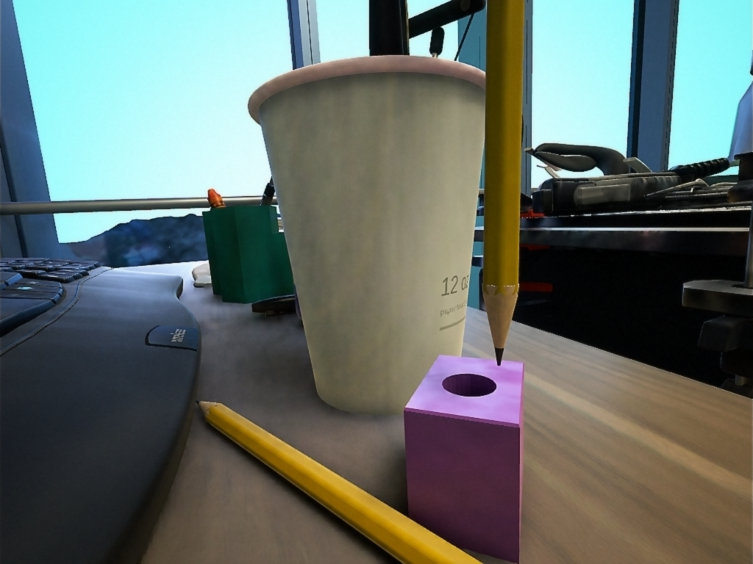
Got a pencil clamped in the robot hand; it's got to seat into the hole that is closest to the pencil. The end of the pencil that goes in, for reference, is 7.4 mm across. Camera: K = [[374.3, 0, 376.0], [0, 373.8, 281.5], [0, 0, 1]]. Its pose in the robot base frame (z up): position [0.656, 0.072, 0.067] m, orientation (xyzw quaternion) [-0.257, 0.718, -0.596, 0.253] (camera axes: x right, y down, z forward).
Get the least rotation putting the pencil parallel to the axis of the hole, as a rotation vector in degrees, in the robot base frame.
[-4, -1, 0]
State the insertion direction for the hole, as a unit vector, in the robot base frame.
[0.00, 0.00, -1.00]
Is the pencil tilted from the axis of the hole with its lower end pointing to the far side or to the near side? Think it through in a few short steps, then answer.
If it were straight, the pencil would be seen about 68° from end-on
It's seen about 72° from end-on
Its upper end leans 72 - 68 = 4° to the far side, so its lower end points to the near side
Answer: Near side
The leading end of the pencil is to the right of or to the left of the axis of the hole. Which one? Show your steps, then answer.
Lower end at x=498, y=365, hole at x=468, y=384
Gap along the axis ≈ 5.7 mm
Pushed straight in, it lands at x=498, y=390
Its miss has a component of 30.1 px right
Scale that way ≈ 4.72 px/mm
Offset = 30.1 / 4.72 = 6.4 mm
Answer: Right
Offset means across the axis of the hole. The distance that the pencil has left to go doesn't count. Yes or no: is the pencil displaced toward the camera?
Yes
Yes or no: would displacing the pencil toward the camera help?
No
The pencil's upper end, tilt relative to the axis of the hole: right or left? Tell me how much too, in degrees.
Right, 1°
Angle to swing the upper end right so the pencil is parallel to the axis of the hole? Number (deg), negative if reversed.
-1
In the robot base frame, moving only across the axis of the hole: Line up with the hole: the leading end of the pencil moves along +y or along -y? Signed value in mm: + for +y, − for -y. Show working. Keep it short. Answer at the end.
Move right ≈ -6.4 mm, along [-0.89, -0.45, 0.00]
Move to the far side ≈ 2.1 mm, along [0.45, -0.89, 0.00]
y: -6.4 × -0.45 + 2.1 × -0.89 = 1.0 mm
Answer: 1.0
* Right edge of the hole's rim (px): x=496, y=386
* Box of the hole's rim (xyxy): [442, 373, 496, 396]
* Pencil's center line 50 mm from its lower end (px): x=503, y=122
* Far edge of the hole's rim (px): x=469, y=373
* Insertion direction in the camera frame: [0.06, 0.99, 0.16]
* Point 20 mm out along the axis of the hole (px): x=467, y=297
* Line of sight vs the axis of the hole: 65°
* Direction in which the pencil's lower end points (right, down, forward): [0.02, 0.99, 0.10]
